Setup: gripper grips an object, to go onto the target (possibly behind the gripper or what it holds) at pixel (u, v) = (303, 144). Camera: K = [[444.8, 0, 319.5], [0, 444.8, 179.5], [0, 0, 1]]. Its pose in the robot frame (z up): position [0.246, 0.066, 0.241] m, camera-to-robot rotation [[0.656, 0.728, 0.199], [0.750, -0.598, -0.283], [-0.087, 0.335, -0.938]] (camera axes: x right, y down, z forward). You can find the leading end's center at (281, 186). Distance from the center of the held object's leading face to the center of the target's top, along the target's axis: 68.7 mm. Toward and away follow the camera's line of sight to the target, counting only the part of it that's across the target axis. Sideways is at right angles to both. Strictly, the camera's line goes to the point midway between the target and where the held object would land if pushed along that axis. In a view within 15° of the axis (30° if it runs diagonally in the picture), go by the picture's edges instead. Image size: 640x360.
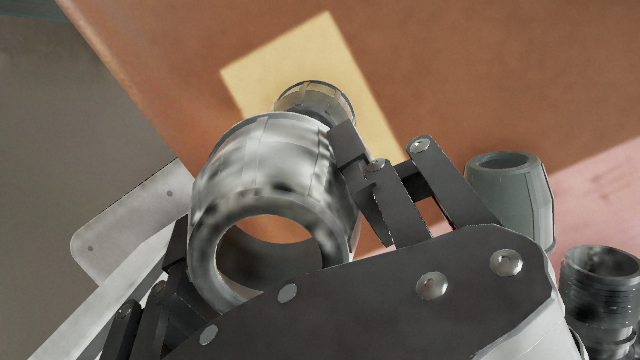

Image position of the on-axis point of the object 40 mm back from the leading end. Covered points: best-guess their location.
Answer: (270, 252)
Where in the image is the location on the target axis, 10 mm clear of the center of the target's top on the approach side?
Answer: (300, 150)
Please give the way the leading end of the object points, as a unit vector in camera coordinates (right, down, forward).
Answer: [-0.02, -0.36, 0.93]
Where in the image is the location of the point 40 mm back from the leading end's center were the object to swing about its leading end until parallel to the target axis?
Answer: (251, 248)
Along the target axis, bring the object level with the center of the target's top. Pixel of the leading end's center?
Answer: (307, 133)
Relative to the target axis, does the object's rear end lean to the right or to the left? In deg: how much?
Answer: right, 6°
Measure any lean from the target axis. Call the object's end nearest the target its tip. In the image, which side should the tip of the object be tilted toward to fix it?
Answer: Right
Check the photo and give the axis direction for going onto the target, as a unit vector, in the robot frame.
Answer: [0.00, 0.00, -1.00]
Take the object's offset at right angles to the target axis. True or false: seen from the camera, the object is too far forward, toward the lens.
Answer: True
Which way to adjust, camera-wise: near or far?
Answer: Far.
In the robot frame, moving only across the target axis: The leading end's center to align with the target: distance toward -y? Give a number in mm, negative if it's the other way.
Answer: 4.7
